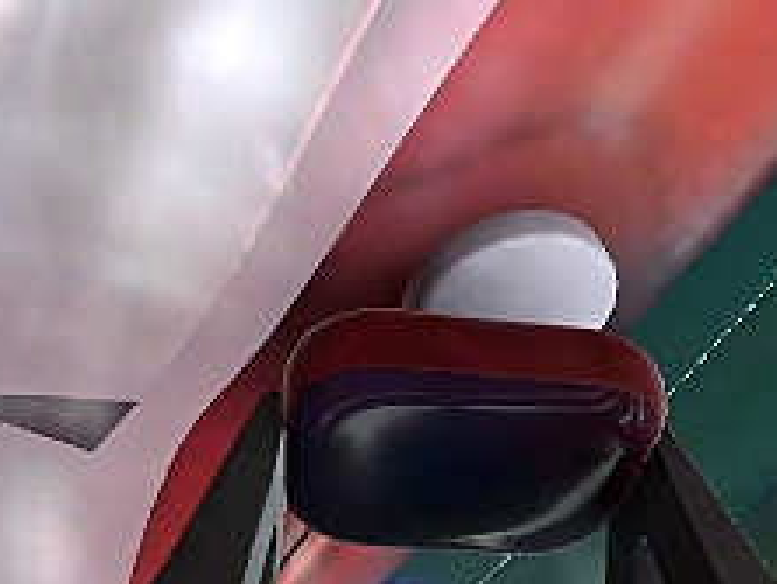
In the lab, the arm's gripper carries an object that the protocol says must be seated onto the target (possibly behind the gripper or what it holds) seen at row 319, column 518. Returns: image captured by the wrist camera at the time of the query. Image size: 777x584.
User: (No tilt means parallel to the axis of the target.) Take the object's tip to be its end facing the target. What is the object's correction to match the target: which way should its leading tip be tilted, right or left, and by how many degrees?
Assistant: Left, 14 degrees
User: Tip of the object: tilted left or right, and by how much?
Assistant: Right by 14°
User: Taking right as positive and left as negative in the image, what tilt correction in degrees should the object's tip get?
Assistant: -14°
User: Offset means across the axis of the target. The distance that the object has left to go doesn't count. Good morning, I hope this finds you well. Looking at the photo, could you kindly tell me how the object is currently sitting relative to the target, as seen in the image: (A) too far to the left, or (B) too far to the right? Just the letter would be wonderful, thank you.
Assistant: A
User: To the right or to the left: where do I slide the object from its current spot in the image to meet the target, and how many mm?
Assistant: To the right, 11.0 mm
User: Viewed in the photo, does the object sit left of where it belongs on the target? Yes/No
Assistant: Yes
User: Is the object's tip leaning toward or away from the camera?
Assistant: It's leaning away from the camera.
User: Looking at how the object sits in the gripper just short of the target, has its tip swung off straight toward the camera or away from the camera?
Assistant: Its tip has swung 5° away from the camera.
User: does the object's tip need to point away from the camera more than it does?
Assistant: no
